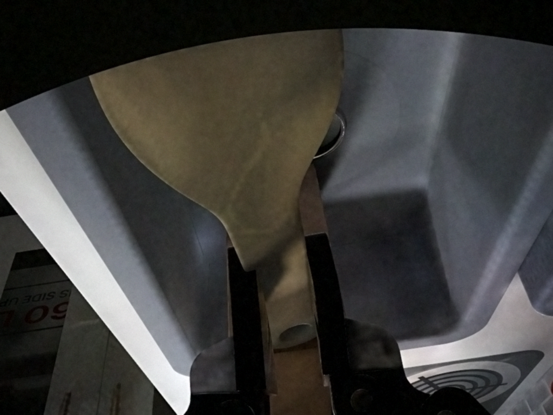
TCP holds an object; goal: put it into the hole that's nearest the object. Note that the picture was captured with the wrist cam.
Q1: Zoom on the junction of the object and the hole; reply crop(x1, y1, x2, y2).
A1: crop(130, 150, 370, 390)
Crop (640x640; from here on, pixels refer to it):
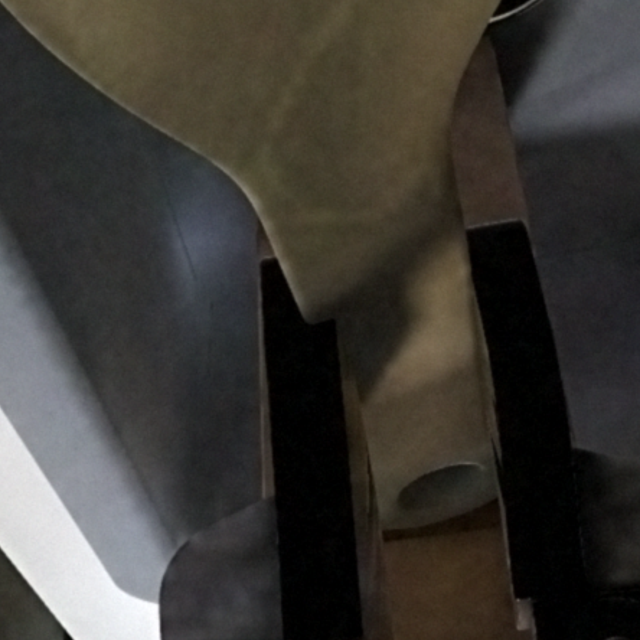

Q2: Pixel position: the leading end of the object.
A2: x=442, y=488

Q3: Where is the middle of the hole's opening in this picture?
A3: x=420, y=502

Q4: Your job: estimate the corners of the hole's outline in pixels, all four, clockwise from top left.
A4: x=325, y=480, x=507, y=458, x=518, y=525, x=329, y=549

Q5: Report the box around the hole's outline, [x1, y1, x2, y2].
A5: [325, 458, 518, 549]

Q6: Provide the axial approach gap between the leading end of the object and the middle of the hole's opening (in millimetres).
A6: 4.0

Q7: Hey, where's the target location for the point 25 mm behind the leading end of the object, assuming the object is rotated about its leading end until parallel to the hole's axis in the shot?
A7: x=431, y=405

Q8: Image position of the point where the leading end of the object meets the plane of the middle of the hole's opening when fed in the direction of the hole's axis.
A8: x=443, y=499

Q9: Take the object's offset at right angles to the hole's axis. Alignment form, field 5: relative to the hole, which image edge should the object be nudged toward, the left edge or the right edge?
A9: Left edge

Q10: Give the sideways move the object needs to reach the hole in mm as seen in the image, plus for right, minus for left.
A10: -3.6 mm

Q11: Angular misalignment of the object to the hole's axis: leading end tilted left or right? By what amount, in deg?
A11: 2.8° right

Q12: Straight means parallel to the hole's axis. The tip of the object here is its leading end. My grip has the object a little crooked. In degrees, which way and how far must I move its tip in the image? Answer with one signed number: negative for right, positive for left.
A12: 2.8°

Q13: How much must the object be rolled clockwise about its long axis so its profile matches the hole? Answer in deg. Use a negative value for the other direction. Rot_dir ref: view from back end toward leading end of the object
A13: 10.5

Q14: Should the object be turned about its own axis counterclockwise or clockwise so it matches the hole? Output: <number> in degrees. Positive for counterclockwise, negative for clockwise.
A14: -10.5

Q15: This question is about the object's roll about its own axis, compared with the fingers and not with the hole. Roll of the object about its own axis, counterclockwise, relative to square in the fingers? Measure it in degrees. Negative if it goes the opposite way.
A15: 9.9

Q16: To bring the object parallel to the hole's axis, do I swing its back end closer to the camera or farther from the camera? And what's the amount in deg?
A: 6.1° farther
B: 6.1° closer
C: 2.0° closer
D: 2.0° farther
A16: A

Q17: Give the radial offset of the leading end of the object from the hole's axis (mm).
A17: 3.6
